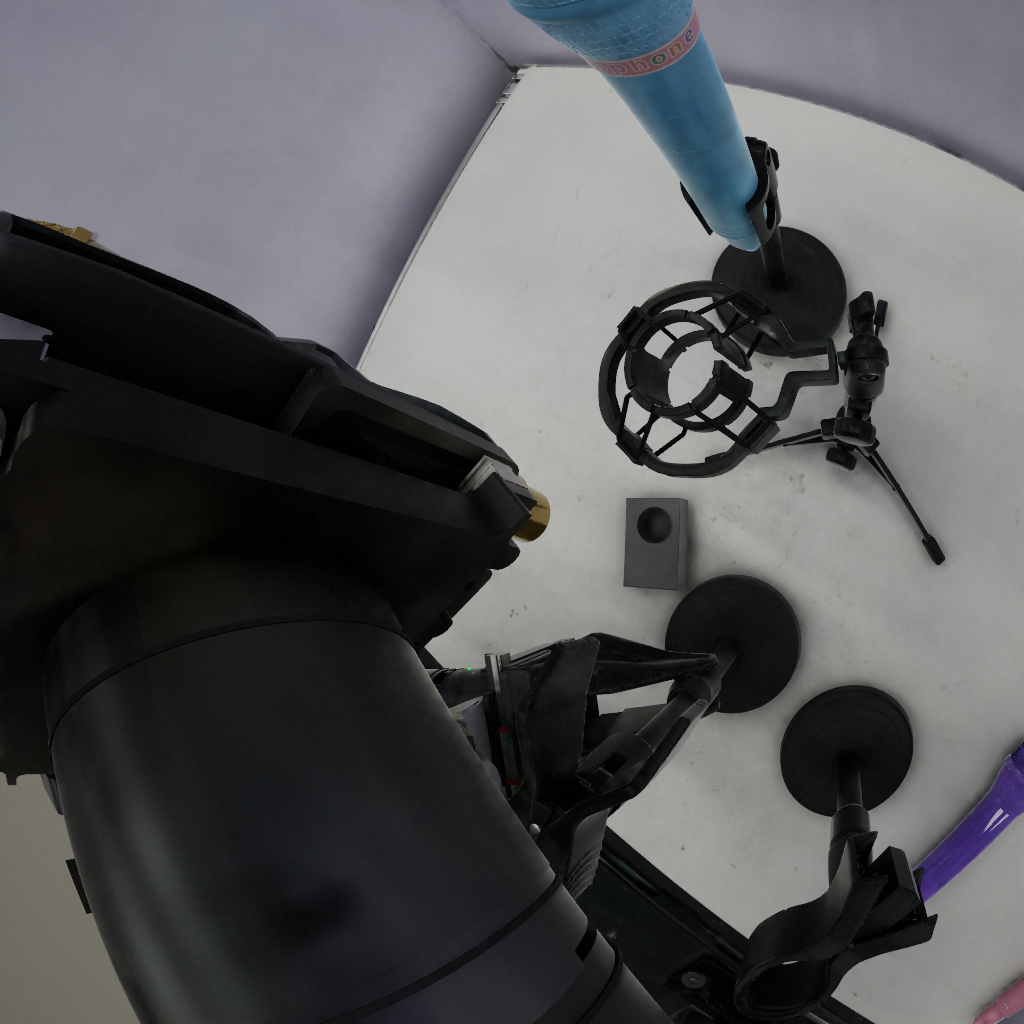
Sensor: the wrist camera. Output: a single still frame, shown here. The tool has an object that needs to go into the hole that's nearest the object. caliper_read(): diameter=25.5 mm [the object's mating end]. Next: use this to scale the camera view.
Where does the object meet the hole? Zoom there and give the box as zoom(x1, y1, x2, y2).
zoom(400, 370, 680, 650)
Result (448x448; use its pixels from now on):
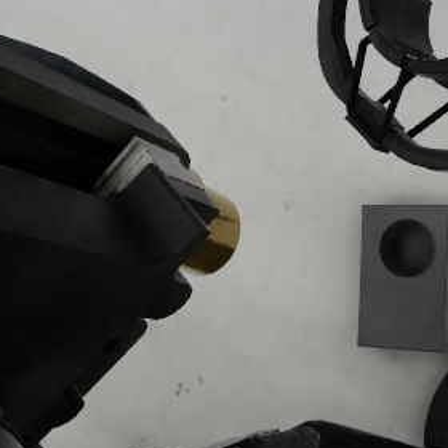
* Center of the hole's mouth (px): x=406, y=248
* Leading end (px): x=206, y=234
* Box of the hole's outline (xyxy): [379, 219, 434, 277]
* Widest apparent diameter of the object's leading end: 87 px
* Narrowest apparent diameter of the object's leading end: 67 px
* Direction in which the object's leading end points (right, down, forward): [0.61, 0.25, 0.75]
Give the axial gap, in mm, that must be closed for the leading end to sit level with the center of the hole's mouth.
Can't tell exactly from this far: about 162 to 203 mm. A closer look would help.
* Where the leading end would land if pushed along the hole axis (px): x=404, y=245
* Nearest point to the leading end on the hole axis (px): x=210, y=239
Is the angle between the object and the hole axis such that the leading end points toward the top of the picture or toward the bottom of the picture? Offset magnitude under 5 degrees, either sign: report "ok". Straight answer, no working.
Down
